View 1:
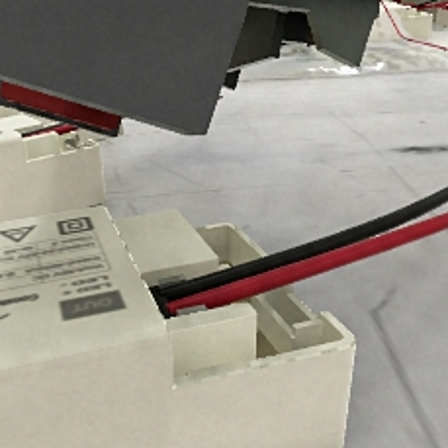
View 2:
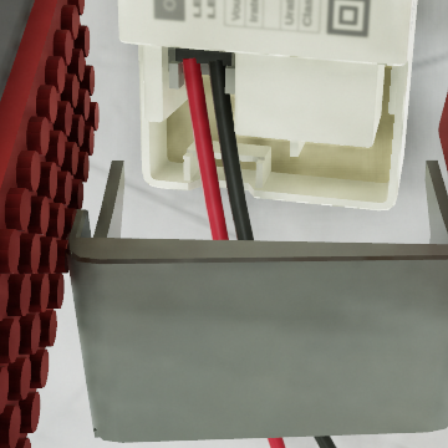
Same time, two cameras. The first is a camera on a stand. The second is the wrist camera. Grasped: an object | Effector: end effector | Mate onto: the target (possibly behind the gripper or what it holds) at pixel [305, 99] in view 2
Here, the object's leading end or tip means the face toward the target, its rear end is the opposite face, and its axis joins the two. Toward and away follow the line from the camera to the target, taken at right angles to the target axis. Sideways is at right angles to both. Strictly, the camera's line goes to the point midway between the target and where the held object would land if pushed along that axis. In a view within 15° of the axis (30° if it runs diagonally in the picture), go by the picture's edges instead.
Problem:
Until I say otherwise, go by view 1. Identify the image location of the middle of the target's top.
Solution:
[158, 236]
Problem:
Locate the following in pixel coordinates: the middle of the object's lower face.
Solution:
[214, 80]
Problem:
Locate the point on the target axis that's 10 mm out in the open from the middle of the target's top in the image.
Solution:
[154, 177]
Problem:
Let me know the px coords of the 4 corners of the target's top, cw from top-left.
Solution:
[106, 219], [176, 207], [221, 256], [135, 273]
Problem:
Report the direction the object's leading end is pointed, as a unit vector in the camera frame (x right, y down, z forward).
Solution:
[-0.06, 0.98, 0.17]
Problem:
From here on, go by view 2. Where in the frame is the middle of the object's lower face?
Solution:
[276, 239]
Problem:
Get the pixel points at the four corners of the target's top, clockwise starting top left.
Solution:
[234, 48], [379, 59], [374, 149], [234, 137]
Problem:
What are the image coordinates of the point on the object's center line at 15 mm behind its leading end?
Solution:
[279, 331]
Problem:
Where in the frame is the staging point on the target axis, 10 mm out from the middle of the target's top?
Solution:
[291, 121]
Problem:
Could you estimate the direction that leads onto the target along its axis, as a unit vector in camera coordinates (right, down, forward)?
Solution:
[0.13, -0.33, 0.93]
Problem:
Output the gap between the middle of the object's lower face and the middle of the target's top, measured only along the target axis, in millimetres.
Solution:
23.1 mm
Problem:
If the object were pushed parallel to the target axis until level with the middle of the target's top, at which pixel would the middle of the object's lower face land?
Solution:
[308, 168]
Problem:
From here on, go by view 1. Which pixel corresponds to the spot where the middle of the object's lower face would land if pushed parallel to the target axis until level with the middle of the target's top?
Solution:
[216, 223]
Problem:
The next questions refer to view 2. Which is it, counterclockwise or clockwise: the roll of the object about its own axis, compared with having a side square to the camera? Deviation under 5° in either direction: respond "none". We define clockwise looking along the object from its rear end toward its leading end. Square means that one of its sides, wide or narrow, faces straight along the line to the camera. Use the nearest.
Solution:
none
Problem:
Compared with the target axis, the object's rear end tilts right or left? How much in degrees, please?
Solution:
Right, 16°
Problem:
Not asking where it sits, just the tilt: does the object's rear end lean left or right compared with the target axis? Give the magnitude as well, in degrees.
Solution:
Right, 16°
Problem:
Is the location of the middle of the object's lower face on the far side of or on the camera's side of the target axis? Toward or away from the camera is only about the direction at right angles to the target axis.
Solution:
Far side
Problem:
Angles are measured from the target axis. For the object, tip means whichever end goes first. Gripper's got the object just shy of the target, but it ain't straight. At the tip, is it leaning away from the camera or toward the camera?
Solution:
Toward
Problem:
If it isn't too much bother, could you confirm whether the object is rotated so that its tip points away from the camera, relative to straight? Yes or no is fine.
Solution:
No
